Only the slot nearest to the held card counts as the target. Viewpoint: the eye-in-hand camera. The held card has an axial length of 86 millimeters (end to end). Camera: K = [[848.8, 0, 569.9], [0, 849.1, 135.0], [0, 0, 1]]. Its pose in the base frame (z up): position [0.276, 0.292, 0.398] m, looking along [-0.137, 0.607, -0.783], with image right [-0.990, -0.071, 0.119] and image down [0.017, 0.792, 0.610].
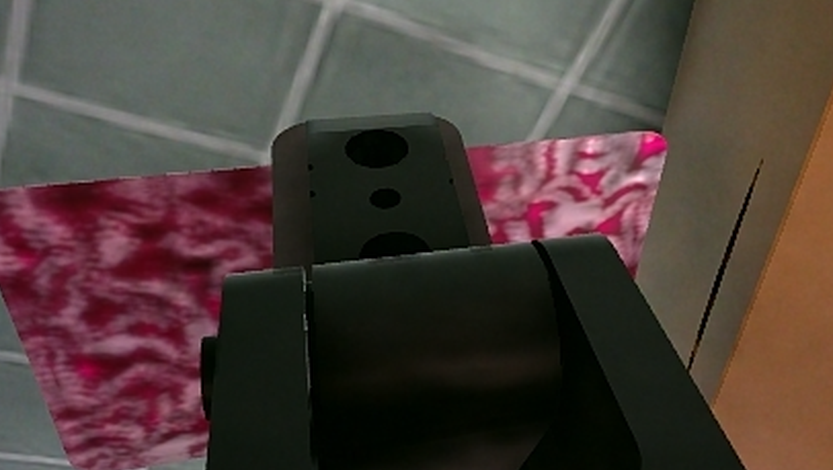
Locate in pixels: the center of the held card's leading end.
(637, 268)

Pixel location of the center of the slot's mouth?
(715, 288)

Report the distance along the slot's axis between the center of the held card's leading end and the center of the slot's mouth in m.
0.0155 m

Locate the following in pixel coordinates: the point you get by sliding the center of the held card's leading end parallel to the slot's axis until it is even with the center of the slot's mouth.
(729, 269)

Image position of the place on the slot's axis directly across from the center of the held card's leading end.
(627, 288)

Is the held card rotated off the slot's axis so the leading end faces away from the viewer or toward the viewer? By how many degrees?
6° away

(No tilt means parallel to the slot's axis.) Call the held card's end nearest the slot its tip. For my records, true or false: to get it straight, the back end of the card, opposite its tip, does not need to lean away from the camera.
False

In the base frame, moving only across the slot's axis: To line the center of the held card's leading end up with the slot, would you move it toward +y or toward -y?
+y

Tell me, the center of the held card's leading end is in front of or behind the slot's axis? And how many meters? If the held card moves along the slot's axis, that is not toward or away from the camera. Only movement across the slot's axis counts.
0.0067 m in front

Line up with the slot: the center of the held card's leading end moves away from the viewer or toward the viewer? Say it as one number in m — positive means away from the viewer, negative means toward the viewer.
0.0067

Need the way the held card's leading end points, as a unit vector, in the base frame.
[-0.98, 0.05, -0.18]

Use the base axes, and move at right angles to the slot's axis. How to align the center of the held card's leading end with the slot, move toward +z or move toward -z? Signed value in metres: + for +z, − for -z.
-0.0022

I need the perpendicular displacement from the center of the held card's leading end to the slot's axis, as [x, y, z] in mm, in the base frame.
[0.5, 7.1, -2.2]

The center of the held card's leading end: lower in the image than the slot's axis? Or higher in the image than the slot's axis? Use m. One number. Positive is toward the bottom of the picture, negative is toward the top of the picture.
-0.0032

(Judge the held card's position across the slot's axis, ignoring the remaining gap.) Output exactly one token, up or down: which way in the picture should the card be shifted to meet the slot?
down

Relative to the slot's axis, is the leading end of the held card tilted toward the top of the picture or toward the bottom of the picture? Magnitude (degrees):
8° up

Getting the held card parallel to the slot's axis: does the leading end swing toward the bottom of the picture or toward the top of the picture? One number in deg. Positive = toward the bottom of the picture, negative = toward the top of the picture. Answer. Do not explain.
8

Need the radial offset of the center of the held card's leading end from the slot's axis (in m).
0.0074
